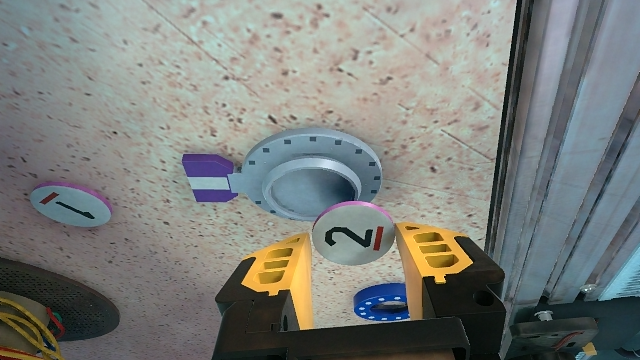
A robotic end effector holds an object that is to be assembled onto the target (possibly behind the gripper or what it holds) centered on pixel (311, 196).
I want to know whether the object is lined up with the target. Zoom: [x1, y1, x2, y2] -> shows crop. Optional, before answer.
[180, 50, 480, 350]
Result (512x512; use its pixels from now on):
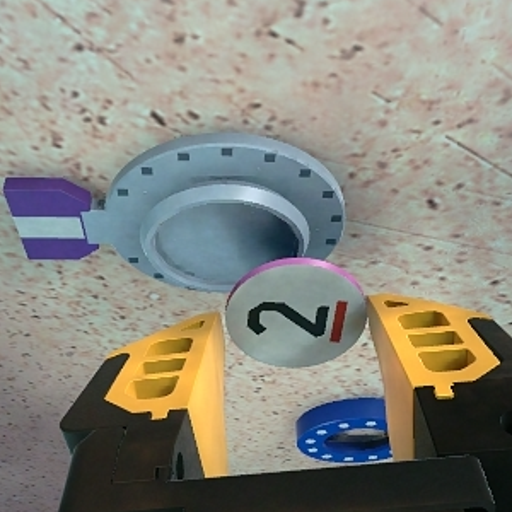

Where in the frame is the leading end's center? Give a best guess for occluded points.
(295, 311)

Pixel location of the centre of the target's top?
(224, 250)

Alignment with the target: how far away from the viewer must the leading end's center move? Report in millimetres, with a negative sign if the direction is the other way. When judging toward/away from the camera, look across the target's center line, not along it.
-8.3

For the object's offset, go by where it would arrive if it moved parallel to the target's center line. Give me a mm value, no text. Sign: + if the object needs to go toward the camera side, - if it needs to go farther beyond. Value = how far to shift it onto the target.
8.3

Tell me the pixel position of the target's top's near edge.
(219, 197)

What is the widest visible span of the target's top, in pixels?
163

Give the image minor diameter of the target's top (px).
95

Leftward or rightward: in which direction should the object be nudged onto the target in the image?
Leftward

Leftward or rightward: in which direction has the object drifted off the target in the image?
Rightward

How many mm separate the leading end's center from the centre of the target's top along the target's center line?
16.5 mm

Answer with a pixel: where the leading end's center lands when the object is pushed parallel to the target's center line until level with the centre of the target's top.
(291, 263)

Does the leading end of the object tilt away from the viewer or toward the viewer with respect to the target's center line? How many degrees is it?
16° away
